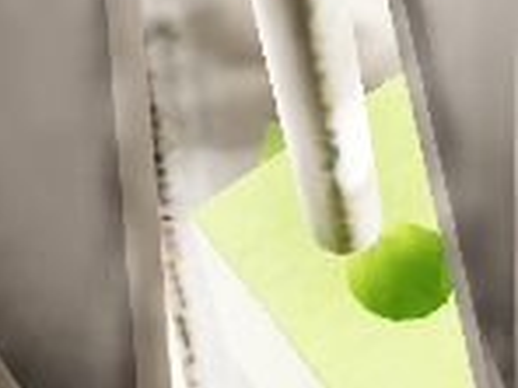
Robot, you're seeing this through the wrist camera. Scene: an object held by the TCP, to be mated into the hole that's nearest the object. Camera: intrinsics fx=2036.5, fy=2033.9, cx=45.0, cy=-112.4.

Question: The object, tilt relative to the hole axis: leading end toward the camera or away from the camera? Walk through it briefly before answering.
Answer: If it were straight, the object would be seen about 28° from end-on
It's seen about 22° from end-on
Its tail end leans 28 - 22 = 6° toward the camera, so its leading end points away from the camera
=> Away

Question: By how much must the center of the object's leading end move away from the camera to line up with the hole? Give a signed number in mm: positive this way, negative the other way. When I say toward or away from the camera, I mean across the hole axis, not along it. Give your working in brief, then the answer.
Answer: Leading end at [344, 220], hole at [402, 271]
Gap along the axis ≈ 8.5 mm
Pushed straight in, it lands at [351, 262]
Its miss has a component of 14.8 px away from the camera
Scale that way ≈ 9.65 px/mm
Offset = 14.8 / 9.65 = 1.5 mm
=> -1.5

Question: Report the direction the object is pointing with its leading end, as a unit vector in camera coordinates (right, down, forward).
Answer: [0.20, 0.52, 0.83]

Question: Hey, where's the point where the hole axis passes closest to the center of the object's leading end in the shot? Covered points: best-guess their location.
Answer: [396, 229]

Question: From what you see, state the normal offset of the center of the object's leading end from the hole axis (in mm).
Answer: 4.8 mm
